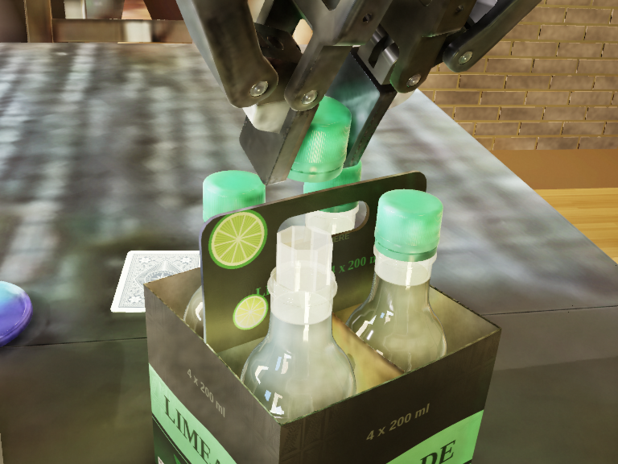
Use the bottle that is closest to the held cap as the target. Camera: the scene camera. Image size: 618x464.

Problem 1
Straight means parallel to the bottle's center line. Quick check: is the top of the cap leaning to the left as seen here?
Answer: No.
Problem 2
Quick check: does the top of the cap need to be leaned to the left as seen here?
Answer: Yes.
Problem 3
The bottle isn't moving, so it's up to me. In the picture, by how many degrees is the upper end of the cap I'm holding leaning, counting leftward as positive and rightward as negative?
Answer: -5°
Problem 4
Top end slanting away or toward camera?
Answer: toward
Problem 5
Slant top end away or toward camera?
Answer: away
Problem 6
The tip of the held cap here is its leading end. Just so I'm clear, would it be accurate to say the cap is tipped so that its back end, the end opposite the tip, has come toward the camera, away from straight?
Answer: Yes
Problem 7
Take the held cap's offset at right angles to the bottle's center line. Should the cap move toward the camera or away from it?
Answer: toward
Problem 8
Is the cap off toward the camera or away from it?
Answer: away
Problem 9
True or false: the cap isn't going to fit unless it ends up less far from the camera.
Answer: True
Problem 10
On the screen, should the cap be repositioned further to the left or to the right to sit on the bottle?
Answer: It should be repositioned further to the right.
